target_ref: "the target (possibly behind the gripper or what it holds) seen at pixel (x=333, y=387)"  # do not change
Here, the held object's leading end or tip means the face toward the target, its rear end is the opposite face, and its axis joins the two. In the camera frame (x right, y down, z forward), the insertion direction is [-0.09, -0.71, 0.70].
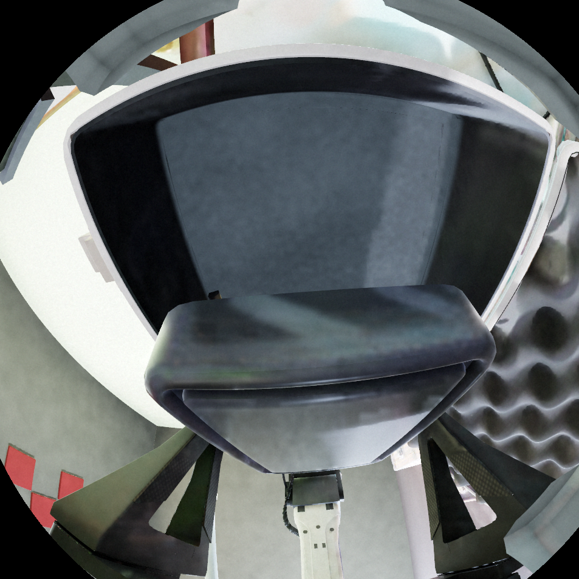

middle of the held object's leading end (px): [320, 412]
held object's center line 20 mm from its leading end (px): [324, 454]
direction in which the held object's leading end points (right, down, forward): [-0.09, -0.70, 0.71]
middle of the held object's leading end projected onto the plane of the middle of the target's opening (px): [316, 383]

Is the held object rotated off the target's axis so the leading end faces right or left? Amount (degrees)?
0°

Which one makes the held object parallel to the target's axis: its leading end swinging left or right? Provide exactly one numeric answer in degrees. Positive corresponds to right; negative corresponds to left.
0

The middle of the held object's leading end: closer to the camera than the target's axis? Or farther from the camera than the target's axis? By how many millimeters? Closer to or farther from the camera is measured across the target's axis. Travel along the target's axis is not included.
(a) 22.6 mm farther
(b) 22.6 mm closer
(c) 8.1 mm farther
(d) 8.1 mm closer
d

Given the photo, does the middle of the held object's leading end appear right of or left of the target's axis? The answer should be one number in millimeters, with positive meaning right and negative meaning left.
-8.1

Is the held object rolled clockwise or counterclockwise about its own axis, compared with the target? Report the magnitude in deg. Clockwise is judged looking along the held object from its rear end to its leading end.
clockwise, 1°

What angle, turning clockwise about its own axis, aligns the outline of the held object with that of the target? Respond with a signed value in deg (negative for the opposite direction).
-1

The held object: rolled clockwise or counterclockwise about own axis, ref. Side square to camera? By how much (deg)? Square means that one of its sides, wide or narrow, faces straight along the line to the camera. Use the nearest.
clockwise, 3°
